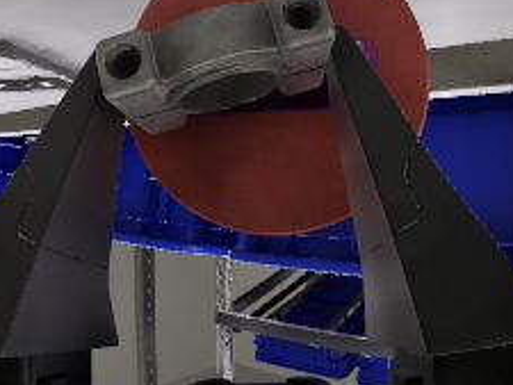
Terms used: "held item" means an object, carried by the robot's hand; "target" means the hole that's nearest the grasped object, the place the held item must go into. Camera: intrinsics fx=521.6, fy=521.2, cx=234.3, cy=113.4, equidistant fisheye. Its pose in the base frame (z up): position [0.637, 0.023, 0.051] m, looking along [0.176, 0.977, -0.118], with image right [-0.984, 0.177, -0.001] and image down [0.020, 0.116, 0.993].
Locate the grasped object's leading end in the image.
(228, 89)
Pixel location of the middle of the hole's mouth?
(271, 75)
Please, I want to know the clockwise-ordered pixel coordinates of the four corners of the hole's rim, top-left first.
(178, 48), (367, 37), (371, 106), (177, 113)
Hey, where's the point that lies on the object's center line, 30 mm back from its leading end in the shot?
(215, 51)
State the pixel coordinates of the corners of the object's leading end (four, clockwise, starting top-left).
(138, 90), (306, 43), (321, 88), (149, 136)
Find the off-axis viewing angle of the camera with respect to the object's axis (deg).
16 degrees
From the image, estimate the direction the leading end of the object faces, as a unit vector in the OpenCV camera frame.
[0.08, 0.22, 0.97]
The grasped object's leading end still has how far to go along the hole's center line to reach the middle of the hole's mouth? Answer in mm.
Can't tell exactly when looking along the axis: about 0 to 4 mm. A look from the side would help.
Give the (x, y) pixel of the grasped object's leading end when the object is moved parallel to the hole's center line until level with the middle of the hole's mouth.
(230, 90)
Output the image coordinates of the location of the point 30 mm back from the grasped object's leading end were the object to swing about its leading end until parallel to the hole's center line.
(201, 66)
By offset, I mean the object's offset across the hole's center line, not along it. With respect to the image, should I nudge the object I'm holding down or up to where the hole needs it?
up
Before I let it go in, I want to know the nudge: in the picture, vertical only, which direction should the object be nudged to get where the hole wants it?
Up
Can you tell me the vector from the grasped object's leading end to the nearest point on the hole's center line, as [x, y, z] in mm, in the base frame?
[-11.4, 0.0, -3.8]
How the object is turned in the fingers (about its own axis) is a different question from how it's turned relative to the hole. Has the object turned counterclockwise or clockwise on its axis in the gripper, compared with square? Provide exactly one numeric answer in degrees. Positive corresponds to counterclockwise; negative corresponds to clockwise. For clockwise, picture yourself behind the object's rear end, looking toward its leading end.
13
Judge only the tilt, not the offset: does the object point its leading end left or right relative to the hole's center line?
left
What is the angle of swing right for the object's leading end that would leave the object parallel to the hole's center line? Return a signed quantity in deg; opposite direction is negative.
6
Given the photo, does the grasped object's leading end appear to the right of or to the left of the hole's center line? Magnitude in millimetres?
left, 11.4 mm
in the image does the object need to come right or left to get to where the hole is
right
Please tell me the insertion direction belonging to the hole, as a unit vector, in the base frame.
[0.00, 1.00, 0.00]
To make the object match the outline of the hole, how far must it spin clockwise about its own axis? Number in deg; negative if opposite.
15
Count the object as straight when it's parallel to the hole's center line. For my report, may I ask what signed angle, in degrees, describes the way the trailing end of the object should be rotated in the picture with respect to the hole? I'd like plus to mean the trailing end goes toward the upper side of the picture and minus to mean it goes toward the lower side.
-6°
